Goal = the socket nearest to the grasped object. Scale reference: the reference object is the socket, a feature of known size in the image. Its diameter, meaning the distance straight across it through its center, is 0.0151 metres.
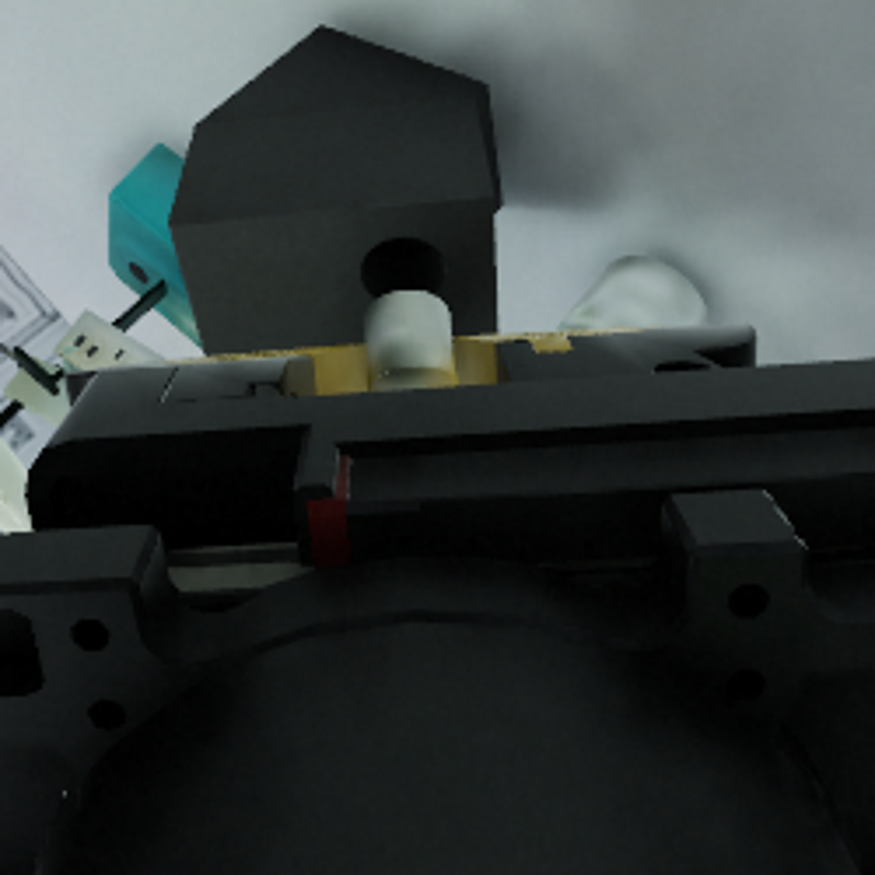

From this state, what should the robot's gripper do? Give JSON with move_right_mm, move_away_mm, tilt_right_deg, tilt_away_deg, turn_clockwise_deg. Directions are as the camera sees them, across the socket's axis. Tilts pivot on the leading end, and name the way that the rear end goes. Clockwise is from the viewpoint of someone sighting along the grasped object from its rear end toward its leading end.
{"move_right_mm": -0.1, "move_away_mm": -1.6, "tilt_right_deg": -1, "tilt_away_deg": -14, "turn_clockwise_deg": 0}
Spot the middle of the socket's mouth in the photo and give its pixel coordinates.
(403, 272)
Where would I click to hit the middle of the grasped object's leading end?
(406, 313)
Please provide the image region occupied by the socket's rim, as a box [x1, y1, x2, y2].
[360, 237, 446, 305]
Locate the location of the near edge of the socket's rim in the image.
(401, 237)
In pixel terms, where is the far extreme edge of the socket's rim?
(405, 305)
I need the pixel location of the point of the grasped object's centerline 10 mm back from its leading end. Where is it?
(410, 364)
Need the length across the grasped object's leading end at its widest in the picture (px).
86 px
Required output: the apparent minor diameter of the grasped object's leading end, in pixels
50 px
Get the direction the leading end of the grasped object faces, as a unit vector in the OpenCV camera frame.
[-0.03, -0.78, 0.63]
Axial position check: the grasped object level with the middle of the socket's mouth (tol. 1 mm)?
no
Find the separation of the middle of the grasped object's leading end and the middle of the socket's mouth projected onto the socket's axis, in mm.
9.3 mm
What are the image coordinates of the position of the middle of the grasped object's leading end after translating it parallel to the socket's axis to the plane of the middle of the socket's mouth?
(404, 279)
